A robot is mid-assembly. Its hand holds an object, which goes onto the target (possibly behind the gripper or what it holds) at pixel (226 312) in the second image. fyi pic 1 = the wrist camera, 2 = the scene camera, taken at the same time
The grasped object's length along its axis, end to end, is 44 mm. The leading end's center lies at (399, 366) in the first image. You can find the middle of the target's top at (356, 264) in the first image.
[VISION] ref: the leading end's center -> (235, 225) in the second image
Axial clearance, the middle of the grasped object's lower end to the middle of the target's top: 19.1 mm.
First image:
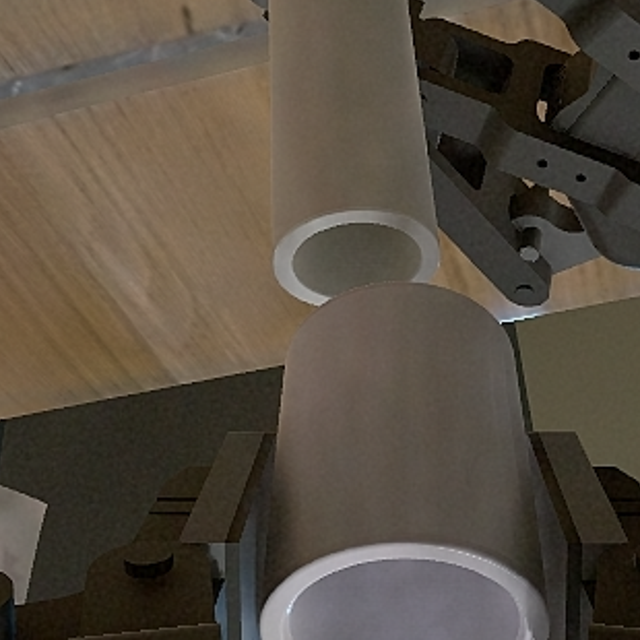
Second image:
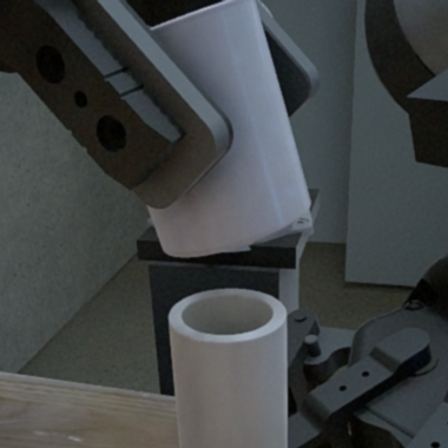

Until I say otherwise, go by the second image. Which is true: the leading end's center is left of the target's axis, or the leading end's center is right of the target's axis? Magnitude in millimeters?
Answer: right, 2.6 mm
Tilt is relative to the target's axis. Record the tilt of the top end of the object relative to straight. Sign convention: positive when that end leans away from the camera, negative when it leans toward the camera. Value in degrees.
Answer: 4°
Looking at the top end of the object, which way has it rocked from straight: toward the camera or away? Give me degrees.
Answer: Away from the camera, 4°
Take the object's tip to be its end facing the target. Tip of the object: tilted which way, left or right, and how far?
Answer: 15° to the right
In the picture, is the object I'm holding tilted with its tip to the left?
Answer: No
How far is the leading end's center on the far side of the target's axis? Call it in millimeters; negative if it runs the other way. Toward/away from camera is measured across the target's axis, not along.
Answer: 4.7
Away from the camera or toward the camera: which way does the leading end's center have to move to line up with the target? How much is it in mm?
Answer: toward, 4.7 mm
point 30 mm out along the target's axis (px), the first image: (368, 436)
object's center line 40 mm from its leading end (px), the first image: (403, 605)
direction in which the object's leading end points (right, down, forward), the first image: [0.00, -0.58, 0.81]
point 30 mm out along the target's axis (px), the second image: (221, 184)
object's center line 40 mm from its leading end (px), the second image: (177, 44)
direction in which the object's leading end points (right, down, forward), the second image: [0.33, 0.89, 0.30]
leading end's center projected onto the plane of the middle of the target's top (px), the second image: (238, 303)
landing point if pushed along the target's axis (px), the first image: (390, 262)
